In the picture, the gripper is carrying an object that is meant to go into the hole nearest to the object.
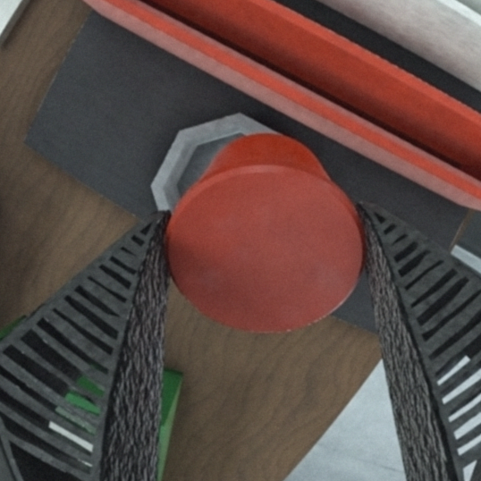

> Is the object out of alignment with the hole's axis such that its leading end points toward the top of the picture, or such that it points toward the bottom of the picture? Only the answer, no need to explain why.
Up
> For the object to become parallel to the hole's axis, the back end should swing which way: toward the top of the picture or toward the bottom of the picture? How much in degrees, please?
Up, 18.5°
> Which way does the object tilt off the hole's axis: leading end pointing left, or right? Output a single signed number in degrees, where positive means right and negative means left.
-0.3
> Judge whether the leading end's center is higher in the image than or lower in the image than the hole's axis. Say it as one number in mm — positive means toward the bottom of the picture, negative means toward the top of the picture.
-5.8
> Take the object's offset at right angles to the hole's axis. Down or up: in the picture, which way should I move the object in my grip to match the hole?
down
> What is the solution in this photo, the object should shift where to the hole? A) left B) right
A
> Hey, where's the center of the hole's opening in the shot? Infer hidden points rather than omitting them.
[231, 195]
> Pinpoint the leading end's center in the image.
[265, 190]
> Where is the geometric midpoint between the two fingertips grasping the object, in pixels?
[263, 212]
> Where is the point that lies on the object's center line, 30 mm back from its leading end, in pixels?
[265, 250]
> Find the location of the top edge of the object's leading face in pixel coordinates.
[265, 132]
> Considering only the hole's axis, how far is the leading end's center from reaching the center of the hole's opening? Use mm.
Unclear when looking along the axis: roughly 35 to 51 mm. A side view would settle it.
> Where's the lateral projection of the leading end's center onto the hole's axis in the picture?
[220, 211]
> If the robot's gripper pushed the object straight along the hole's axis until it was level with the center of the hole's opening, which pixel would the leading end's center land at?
[266, 179]
